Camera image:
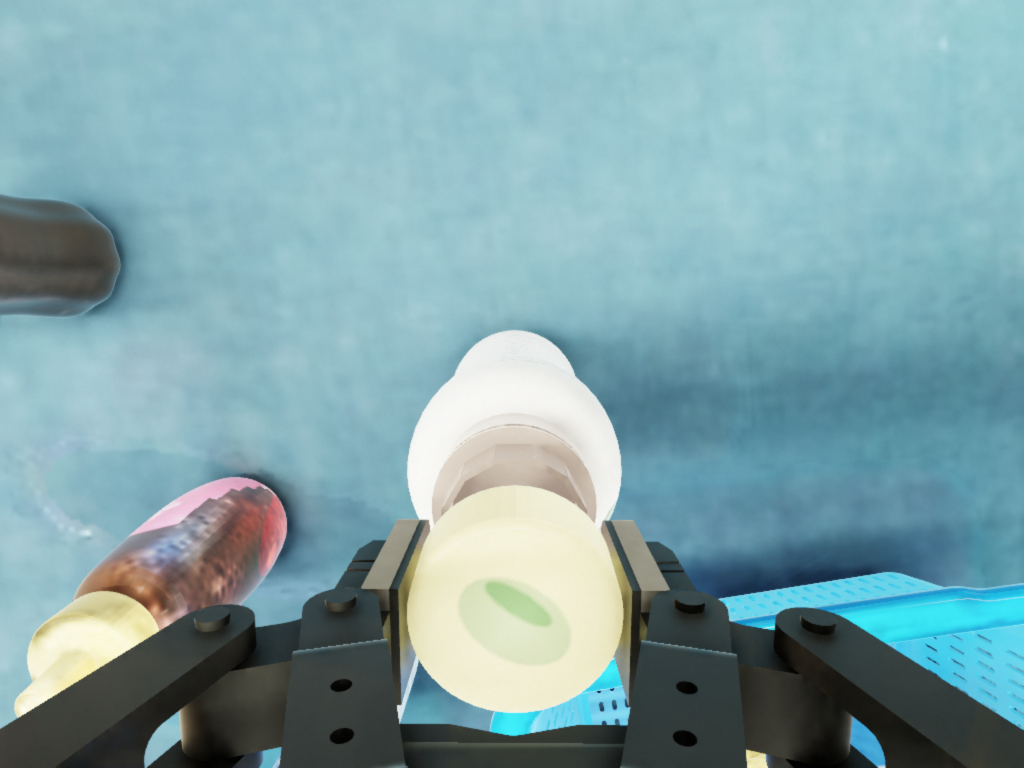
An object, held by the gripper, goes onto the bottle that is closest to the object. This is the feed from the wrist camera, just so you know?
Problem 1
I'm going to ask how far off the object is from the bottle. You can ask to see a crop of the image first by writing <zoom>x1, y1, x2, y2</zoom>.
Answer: <zoom>370, 350, 730, 710</zoom>
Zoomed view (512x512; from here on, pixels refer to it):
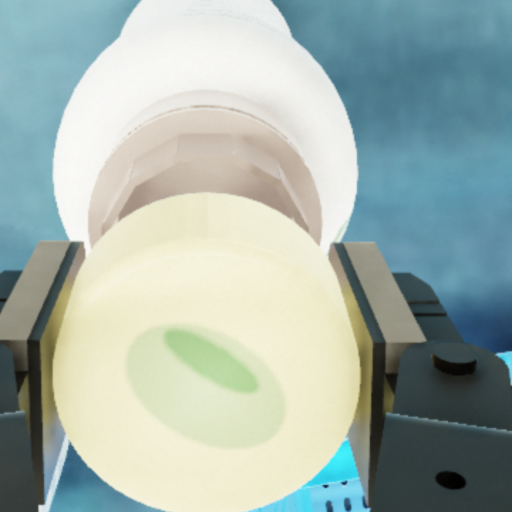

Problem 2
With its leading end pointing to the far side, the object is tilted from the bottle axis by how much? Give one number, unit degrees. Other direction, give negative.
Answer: -5

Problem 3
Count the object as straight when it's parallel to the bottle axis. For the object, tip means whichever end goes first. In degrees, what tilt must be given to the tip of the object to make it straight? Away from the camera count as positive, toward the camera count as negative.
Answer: +5°

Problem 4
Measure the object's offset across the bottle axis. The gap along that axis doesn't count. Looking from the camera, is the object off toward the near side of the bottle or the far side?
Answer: Far side

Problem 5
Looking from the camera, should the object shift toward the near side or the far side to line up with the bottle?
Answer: Near side

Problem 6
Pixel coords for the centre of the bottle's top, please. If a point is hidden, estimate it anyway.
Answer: [205, 254]

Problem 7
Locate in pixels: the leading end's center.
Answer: [206, 317]

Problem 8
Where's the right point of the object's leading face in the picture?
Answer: [342, 318]

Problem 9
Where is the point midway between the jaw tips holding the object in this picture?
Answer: [206, 313]

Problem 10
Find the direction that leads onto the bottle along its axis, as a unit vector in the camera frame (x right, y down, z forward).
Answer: [0.01, -0.14, 0.99]

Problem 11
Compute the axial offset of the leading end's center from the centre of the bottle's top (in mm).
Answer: 15

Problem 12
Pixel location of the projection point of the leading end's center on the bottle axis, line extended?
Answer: [205, 290]

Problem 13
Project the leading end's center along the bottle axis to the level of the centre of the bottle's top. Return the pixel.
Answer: [206, 278]

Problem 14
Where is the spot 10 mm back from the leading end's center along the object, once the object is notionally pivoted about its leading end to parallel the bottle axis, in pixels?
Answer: [206, 348]
